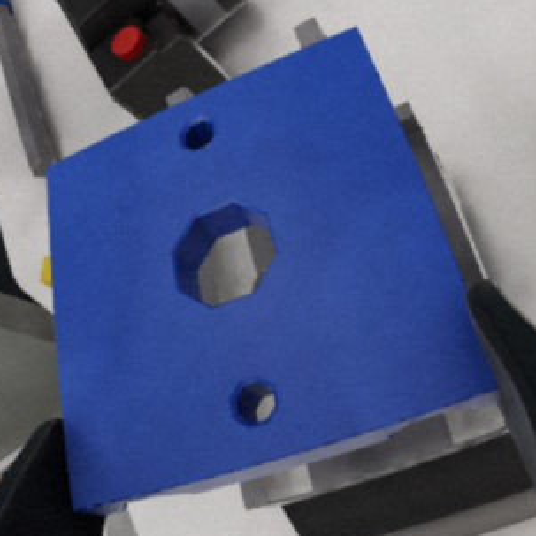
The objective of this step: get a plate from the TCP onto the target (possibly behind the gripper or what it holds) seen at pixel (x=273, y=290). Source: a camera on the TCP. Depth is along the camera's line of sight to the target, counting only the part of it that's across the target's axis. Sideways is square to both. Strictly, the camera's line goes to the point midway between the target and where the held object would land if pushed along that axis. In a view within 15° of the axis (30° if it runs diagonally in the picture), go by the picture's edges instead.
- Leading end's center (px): (244, 273)
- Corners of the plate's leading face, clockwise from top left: (71, 188), (369, 57), (503, 401), (105, 515)
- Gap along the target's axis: 14.4 mm
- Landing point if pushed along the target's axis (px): (272, 289)
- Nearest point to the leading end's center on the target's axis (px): (245, 274)
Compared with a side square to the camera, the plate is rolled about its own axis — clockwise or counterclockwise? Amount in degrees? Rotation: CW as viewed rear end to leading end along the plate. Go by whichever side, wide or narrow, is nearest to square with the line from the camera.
30° clockwise
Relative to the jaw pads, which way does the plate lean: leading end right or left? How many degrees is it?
1° left
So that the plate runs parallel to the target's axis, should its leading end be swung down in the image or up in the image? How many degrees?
7° up
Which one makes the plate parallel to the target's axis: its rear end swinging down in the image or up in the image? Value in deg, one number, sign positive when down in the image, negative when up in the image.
7
